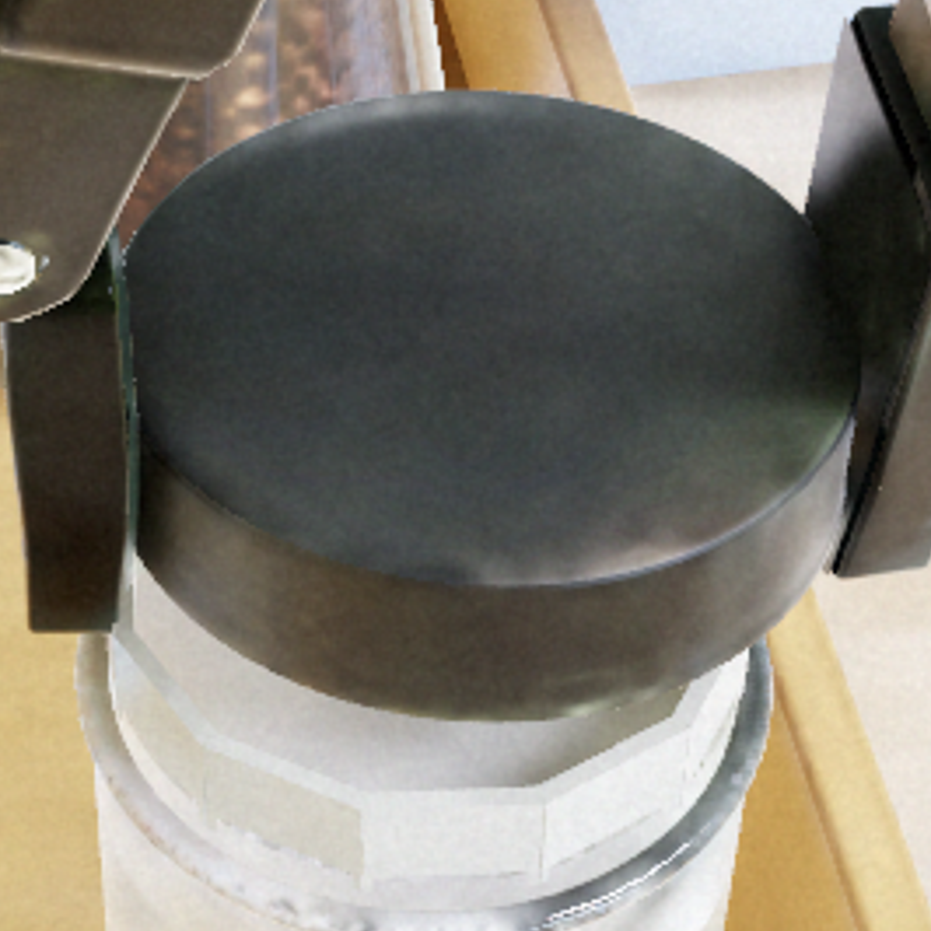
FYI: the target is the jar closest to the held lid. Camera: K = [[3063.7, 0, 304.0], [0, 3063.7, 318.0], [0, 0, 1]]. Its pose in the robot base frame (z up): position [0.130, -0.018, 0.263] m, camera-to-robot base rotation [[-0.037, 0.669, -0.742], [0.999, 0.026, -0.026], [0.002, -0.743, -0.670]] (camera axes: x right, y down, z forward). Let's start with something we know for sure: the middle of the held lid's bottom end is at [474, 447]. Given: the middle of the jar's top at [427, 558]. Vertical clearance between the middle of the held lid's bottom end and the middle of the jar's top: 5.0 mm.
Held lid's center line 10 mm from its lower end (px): [480, 337]
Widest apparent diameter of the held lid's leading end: 738 px
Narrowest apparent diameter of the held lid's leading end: 507 px
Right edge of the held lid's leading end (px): [845, 465]
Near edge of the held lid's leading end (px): [462, 725]
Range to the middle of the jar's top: 20.9 cm
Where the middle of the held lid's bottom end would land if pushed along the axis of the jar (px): [471, 498]
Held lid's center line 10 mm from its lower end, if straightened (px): [480, 338]
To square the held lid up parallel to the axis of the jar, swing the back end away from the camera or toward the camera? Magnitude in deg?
0.9 degrees toward
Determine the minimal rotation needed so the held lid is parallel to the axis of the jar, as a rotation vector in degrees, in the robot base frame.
[0, 1, 0]
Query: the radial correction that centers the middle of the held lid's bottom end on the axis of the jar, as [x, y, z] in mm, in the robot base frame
[5.8, -3.0, 0.0]
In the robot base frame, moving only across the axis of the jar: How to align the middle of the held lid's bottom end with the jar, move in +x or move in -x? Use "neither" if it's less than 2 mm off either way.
+x
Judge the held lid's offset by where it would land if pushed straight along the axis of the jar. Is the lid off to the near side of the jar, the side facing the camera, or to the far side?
far
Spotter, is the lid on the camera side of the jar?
No
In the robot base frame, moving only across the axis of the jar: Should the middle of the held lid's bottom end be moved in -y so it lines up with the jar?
Yes
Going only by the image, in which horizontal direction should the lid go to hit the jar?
Leftward
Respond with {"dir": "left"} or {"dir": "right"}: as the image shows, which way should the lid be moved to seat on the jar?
{"dir": "left"}
